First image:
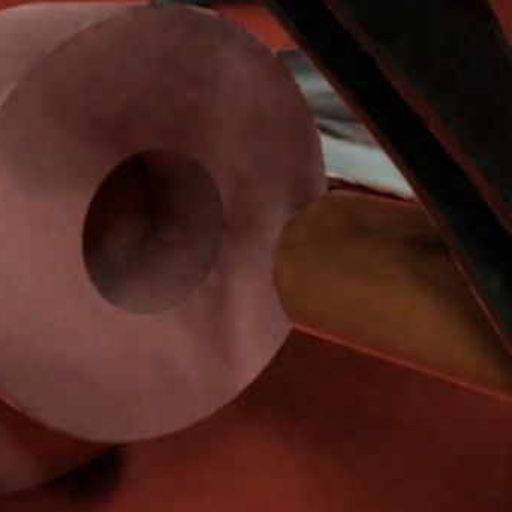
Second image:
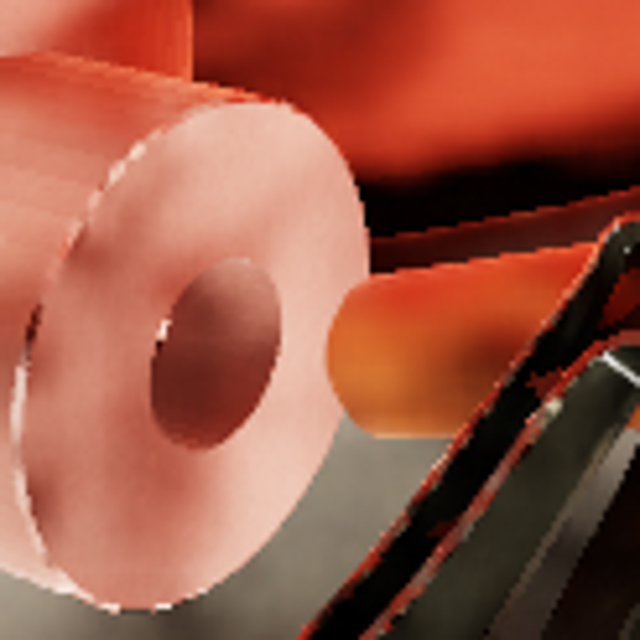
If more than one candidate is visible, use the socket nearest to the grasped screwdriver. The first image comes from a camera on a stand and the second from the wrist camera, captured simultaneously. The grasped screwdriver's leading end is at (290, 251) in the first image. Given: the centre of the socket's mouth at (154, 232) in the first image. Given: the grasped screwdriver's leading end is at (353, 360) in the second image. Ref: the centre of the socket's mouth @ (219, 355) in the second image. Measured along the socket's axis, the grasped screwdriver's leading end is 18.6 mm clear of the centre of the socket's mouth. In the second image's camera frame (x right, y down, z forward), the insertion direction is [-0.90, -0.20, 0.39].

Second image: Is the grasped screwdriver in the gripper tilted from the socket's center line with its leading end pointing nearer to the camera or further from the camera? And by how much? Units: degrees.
further, 11°

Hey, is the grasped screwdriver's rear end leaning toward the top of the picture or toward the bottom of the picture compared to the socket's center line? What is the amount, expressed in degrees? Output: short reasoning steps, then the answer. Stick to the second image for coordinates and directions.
Leading end at (353, 360)
10 mm back along its center line: (434, 352)
If it were straight, that would be at (439, 384)
The difference has a component of 29.4 px toward the top of the picture
At about 10.46 px/mm, that's 29.4 / 10.46 = 2.8 mm
Its rear end leans asin(2.8 / 10) = 16° that way, so its leading end points toward the bottom of the picture
So: up, 16°

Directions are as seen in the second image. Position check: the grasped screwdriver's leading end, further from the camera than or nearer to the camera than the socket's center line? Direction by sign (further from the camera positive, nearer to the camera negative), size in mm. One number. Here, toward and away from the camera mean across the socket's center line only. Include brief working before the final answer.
The second image: leading end at (353, 360), socket at (219, 355)
The first image: leading end at (290, 251), socket at (154, 232)
Let g be the gap along the axis, d the offset away from the second image's camera, and s the offset downward in the second image
s ≈ -3.3 mm
In the second image it looks 12.4 mm out along the axis: 0.81 g + 0.59 d + 0.01 s = 12.4
In the first image it looks 15.1 mm out along the axis: 0.58 g - 0.43 d - 0.69 s = 15.1
Solving: g = 18.7 mm, d = -4.6 mm
So: -4.6
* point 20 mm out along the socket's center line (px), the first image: (257, 262)
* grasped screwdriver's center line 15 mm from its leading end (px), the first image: (416, 286)
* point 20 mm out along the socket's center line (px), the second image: (377, 401)
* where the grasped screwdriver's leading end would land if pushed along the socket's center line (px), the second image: (203, 318)
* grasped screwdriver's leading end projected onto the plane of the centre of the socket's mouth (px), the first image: (192, 225)

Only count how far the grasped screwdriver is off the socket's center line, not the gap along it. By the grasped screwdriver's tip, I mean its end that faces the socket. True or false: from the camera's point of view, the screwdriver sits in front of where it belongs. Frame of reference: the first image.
False
